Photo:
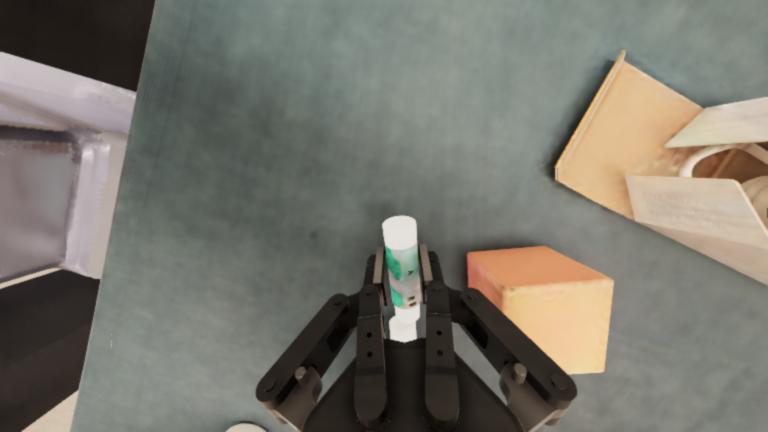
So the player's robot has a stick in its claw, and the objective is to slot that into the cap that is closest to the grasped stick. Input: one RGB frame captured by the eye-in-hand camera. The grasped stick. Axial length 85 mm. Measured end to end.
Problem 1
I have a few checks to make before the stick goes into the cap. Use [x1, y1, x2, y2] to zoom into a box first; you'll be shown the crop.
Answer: [320, 220, 490, 390]
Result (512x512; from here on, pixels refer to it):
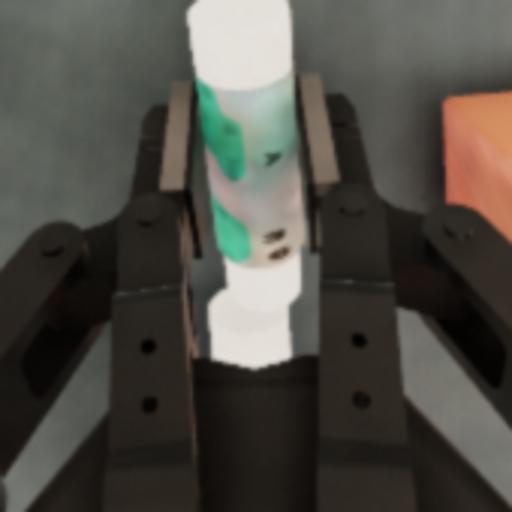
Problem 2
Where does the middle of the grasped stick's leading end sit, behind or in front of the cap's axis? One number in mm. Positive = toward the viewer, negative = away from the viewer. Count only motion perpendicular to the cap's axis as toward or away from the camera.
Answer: 11
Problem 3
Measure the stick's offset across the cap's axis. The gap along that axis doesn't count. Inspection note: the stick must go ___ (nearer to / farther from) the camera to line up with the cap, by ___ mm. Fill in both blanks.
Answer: Farther from, 11 mm
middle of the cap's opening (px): [248, 307]
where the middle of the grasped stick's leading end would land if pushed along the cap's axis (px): [267, 331]
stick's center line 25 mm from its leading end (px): [257, 211]
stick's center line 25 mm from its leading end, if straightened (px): [258, 199]
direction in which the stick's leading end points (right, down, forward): [0.11, 0.91, 0.41]
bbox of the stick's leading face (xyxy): [228, 255, 301, 312]
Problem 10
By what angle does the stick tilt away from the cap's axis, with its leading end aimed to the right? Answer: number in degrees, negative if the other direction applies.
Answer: 1
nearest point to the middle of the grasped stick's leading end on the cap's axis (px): [244, 260]
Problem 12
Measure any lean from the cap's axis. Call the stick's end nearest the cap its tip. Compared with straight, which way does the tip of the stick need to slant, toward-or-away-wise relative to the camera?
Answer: Toward the camera
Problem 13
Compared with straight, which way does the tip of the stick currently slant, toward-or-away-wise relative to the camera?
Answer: Away from the camera
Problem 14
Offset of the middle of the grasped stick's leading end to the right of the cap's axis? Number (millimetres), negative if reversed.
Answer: 5
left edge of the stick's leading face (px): [228, 284]
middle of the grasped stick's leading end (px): [264, 282]
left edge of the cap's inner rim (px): [213, 308]
